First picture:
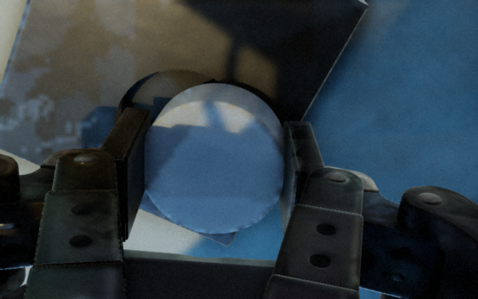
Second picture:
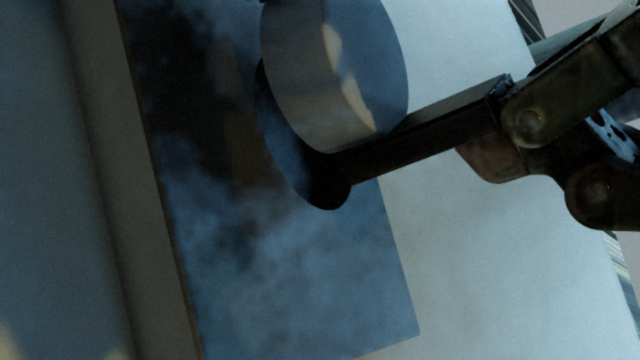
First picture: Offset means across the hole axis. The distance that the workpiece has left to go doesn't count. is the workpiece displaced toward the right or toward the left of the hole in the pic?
toward the right
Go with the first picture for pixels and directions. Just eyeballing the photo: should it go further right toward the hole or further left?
It should go further left.
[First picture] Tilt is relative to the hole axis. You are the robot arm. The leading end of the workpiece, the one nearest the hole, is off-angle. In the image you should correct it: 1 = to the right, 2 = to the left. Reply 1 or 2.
2
